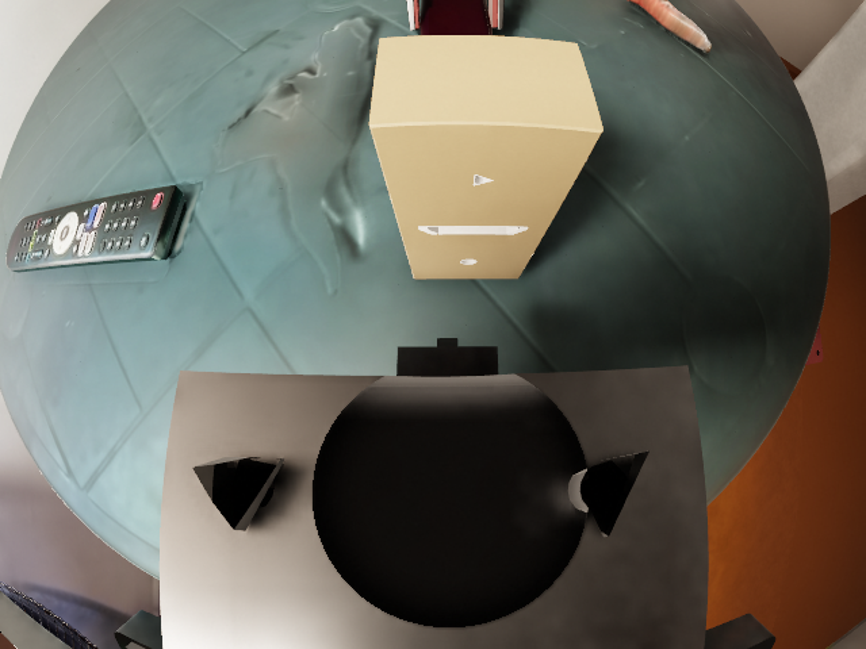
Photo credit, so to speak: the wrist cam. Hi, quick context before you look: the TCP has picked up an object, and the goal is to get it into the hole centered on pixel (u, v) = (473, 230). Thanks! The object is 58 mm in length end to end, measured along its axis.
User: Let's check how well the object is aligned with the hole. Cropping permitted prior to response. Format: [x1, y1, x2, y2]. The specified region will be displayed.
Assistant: [300, 160, 560, 420]
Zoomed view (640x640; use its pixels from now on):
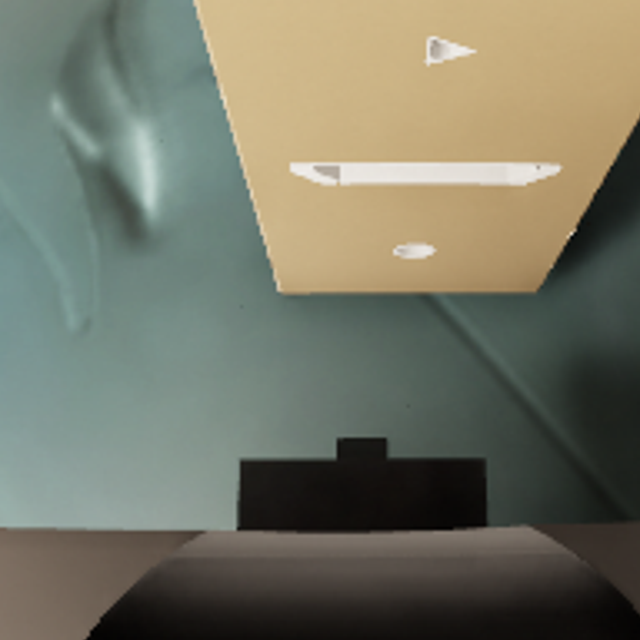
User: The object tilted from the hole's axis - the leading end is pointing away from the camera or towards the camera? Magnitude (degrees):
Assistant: away, 10°
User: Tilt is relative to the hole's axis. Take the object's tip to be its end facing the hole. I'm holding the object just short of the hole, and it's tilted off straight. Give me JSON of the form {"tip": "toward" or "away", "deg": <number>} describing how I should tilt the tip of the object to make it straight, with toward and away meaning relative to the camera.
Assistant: {"tip": "toward", "deg": 10}
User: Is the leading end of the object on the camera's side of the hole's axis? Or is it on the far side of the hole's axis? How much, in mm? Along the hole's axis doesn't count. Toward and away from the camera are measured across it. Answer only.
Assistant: camera's side, 9.2 mm
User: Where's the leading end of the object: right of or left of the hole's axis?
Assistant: left
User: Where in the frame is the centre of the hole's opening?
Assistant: (425, 173)
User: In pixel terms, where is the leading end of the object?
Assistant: (362, 440)
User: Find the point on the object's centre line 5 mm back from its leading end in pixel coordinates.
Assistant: (362, 480)
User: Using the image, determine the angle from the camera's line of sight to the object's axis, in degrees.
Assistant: 72°
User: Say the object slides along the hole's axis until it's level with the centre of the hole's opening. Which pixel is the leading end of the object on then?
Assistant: (359, 146)
